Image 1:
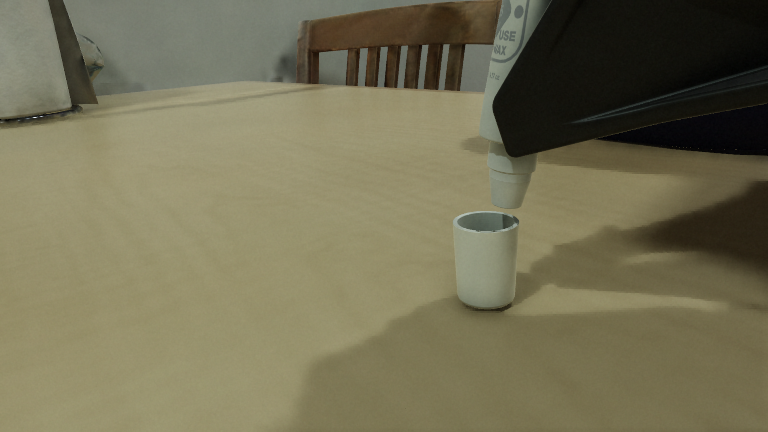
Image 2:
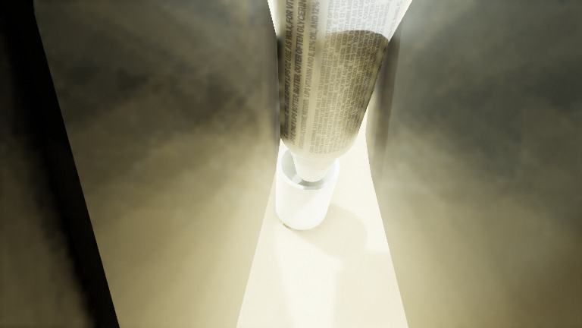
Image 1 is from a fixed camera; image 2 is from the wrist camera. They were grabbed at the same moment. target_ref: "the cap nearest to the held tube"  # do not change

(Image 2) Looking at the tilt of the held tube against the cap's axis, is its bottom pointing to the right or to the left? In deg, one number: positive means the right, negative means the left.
1
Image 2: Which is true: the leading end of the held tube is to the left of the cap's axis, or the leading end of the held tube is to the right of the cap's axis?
right
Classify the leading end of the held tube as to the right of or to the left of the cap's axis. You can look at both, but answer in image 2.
right
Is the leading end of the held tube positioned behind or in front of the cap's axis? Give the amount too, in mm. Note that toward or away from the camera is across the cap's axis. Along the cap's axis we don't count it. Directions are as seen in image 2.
in front, 4.5 mm
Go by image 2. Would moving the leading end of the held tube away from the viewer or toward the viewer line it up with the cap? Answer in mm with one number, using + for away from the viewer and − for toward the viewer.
4.5
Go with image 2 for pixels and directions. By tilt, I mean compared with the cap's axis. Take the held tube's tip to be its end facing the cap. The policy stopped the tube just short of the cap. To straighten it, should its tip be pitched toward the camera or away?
Its tip should be pitched toward the camera.
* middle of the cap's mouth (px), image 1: [485, 221]
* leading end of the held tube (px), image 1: [506, 205]
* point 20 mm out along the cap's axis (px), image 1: [485, 134]
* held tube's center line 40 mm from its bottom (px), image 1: [530, 17]
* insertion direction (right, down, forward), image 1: [0.06, 0.95, 0.31]
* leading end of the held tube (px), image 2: [310, 169]
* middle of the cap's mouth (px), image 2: [308, 164]
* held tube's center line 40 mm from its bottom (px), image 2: [334, 35]
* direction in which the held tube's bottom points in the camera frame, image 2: [-0.06, 0.53, 0.85]
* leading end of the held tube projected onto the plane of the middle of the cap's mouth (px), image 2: [309, 179]
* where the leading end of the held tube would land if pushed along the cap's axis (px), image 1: [506, 221]
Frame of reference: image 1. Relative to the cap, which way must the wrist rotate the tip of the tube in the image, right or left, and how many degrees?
Right, 6 degrees
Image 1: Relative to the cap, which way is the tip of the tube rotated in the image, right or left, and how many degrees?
Left, 6 degrees
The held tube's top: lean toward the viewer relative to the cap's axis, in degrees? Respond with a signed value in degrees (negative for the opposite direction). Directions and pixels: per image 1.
2
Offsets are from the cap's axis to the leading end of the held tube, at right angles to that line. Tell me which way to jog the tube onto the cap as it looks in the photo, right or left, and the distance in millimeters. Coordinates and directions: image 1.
Left, 4.6 millimeters
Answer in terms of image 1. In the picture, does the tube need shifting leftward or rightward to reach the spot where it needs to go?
It needs shifting leftward.
